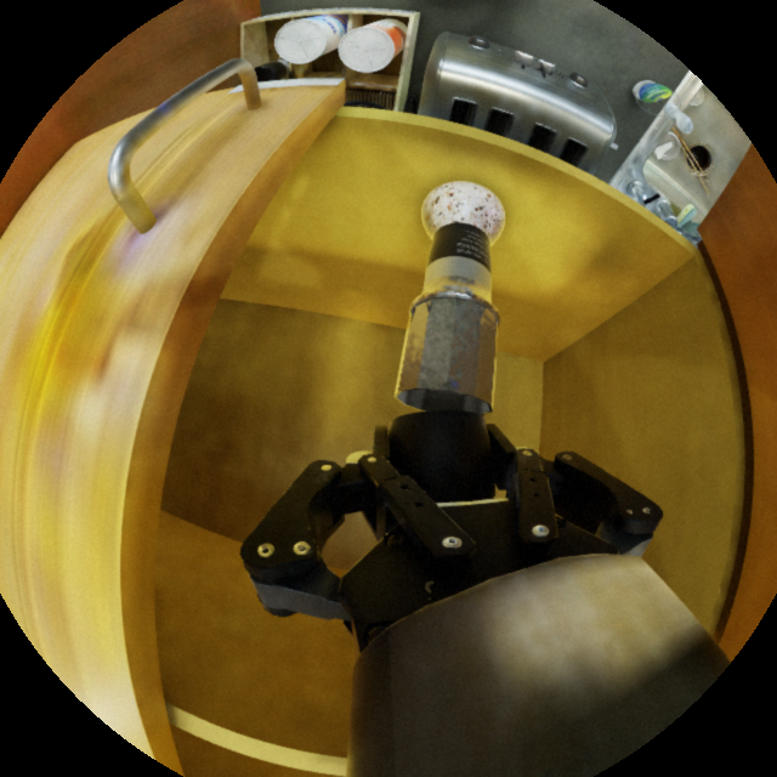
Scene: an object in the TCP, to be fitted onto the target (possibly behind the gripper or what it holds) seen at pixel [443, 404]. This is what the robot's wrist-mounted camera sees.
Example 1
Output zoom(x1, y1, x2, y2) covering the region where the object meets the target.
zoom(330, 340, 520, 530)
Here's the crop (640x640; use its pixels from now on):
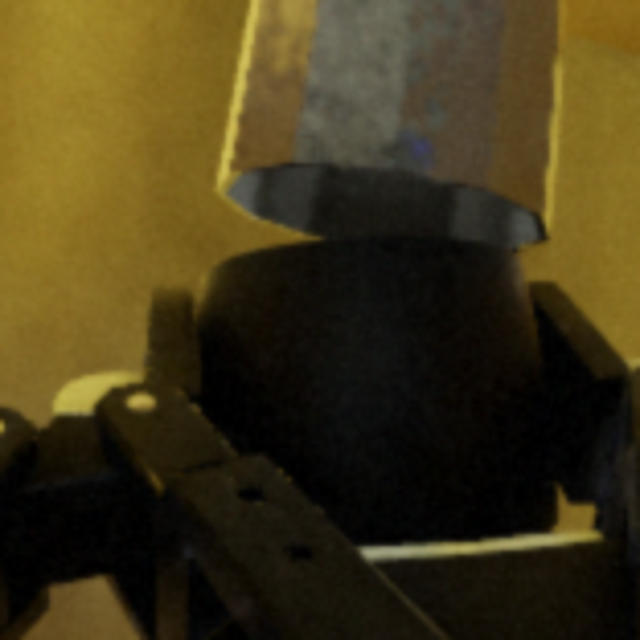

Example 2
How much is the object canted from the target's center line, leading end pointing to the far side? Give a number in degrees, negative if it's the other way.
0.1

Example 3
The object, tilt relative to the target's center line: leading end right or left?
left

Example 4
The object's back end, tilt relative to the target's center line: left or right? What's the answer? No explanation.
right

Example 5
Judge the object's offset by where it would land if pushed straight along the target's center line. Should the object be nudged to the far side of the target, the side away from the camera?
No

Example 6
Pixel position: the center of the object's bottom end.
[362, 270]

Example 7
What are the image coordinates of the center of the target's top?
[382, 217]

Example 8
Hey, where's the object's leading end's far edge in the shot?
[359, 296]

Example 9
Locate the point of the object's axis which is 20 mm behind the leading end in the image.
[367, 394]

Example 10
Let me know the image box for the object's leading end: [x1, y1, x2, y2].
[202, 233, 521, 297]

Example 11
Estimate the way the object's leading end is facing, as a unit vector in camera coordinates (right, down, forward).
[-0.01, -0.95, 0.30]

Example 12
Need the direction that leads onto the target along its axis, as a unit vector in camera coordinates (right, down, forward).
[0.18, -0.95, 0.27]

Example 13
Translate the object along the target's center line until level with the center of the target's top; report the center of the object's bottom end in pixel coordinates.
[367, 235]
